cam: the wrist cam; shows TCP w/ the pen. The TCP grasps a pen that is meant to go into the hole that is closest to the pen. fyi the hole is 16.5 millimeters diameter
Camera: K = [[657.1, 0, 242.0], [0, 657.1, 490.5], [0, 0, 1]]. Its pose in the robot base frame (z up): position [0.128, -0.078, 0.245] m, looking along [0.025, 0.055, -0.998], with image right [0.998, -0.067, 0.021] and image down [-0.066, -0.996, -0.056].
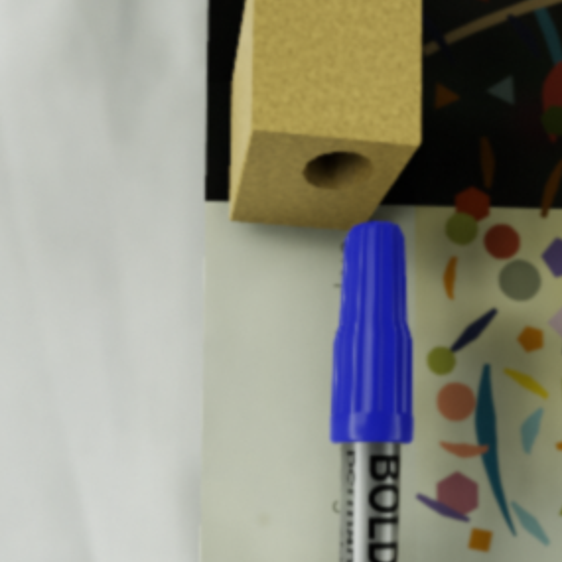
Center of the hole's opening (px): [337, 171]
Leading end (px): [374, 230]
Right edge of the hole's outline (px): [374, 168]
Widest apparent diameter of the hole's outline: 72 px
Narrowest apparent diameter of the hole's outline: 38 px
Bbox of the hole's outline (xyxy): [302, 151, 373, 189]
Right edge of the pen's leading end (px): [403, 229]
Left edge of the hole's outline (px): [302, 173]
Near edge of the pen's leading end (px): [375, 219]
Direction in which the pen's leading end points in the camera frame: [0.01, -1.00, -0.03]
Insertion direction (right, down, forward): [0.02, -1.00, 0.06]
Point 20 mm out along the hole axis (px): [337, 253]
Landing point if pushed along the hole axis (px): [375, 168]
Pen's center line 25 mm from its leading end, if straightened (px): [373, 335]
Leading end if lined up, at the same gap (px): [337, 233]
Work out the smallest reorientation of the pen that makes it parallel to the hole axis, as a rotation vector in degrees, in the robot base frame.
[-5, 0, -1]
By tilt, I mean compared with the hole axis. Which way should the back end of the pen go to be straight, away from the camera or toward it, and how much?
Toward the camera, 5 degrees.
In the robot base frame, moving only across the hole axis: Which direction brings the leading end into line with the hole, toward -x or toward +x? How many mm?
8.5 mm -x
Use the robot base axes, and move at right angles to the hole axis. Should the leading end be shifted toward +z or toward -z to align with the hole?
-z
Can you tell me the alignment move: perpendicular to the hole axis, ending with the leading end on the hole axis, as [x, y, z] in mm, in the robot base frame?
[-8.5, 0.7, -2.0]
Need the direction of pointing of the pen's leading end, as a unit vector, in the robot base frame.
[0.08, 0.99, 0.09]
